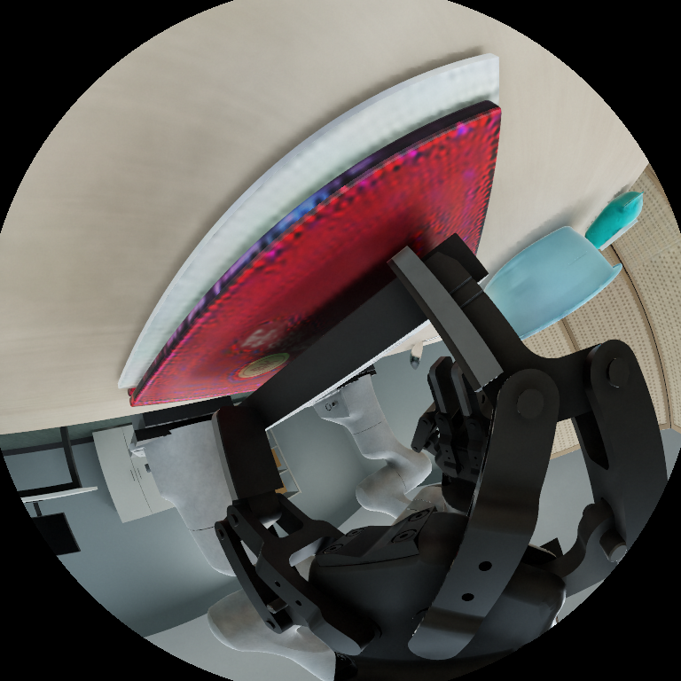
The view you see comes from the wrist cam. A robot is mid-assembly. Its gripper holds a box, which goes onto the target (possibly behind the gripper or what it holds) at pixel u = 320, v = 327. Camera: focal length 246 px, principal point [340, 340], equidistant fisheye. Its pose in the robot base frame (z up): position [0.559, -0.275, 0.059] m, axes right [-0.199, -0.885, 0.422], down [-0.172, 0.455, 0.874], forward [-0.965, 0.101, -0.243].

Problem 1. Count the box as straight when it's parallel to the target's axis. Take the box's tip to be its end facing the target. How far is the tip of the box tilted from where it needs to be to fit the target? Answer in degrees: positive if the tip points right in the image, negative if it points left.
-8°

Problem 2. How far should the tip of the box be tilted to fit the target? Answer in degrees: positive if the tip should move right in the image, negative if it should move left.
+8°

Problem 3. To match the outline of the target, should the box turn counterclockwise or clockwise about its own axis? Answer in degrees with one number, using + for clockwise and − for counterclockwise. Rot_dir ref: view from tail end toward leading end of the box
3

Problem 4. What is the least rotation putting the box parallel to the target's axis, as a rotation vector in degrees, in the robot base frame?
[-7, 5, 0]

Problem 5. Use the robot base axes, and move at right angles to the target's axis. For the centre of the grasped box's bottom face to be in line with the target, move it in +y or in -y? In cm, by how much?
+y, 0.86 cm

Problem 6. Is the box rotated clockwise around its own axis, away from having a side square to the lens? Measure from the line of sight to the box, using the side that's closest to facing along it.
no

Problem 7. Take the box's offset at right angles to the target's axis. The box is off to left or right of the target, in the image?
Right

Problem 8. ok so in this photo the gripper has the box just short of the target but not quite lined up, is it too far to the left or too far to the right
too far to the right

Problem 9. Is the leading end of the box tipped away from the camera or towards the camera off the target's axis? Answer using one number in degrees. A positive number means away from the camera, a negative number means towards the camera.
-4

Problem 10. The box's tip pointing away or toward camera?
toward

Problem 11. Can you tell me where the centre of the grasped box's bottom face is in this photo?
[344, 344]

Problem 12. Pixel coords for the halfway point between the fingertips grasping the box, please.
[295, 344]

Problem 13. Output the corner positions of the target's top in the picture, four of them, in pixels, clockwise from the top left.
[129, 408], [503, 105], [475, 270], [275, 387]

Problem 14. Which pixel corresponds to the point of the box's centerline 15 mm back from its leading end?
[359, 366]

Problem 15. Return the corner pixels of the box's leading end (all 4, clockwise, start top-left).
[213, 425], [457, 230], [449, 278], [303, 385]

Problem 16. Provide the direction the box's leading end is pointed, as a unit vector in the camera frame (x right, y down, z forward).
[-0.55, -0.82, 0.16]

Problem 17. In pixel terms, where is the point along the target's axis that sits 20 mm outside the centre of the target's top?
[334, 358]

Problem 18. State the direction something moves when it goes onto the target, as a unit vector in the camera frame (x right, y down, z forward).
[-0.42, -0.87, 0.24]

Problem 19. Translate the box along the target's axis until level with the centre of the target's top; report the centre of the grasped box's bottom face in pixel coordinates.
[333, 320]

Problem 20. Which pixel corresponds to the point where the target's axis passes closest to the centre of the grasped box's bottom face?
[331, 351]
